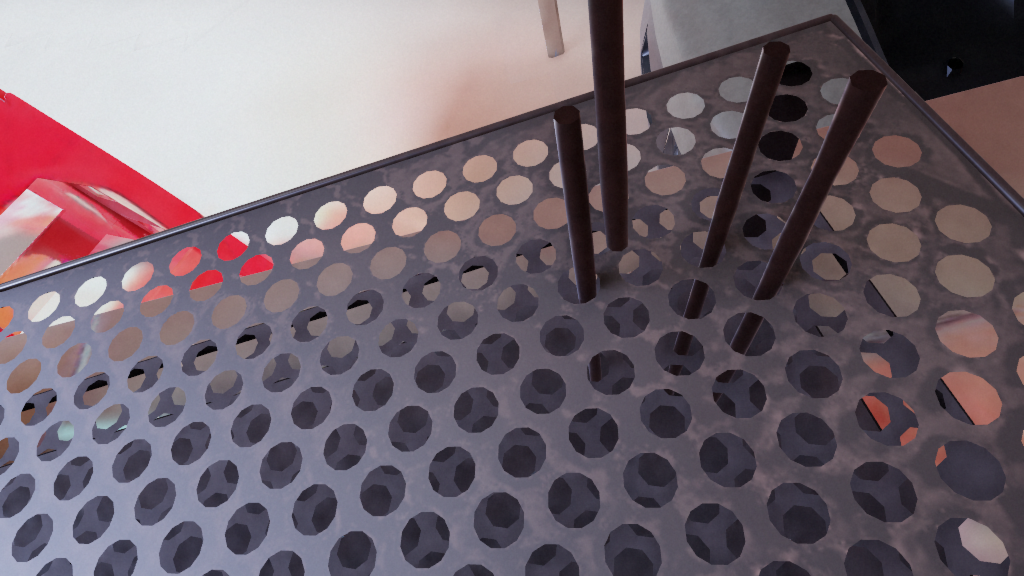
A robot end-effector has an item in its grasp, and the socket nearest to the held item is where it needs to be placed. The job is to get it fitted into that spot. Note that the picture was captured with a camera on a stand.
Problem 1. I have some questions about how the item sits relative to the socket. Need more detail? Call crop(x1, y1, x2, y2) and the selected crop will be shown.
crop(400, 0, 810, 410)
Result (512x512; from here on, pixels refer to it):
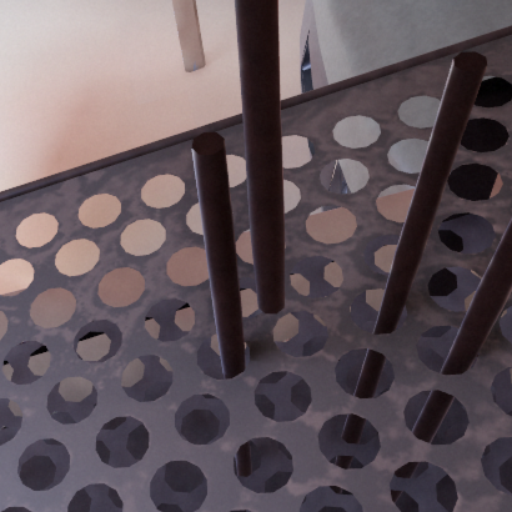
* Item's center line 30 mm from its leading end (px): [263, 103]
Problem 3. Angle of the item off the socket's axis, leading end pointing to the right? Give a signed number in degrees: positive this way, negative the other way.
0
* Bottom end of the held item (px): [271, 302]
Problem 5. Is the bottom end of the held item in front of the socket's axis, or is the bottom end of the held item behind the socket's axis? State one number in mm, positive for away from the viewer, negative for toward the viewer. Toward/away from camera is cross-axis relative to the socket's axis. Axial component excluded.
2.9
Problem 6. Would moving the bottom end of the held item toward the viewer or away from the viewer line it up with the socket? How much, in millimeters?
Toward, 2.9 mm
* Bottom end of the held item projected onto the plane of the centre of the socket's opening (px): [275, 378]
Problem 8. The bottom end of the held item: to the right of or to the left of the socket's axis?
Left
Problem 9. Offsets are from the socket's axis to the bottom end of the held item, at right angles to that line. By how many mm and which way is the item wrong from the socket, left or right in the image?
0.9 mm left
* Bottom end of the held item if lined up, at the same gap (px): [279, 322]
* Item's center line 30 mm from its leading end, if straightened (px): [261, 95]
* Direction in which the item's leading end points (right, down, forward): [0.19, 0.47, 0.86]
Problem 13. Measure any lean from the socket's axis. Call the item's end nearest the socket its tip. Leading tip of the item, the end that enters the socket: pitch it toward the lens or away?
Toward the lens
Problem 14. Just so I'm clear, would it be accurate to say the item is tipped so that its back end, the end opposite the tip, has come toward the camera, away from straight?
Yes
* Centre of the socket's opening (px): [282, 396]
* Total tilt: 2 degrees
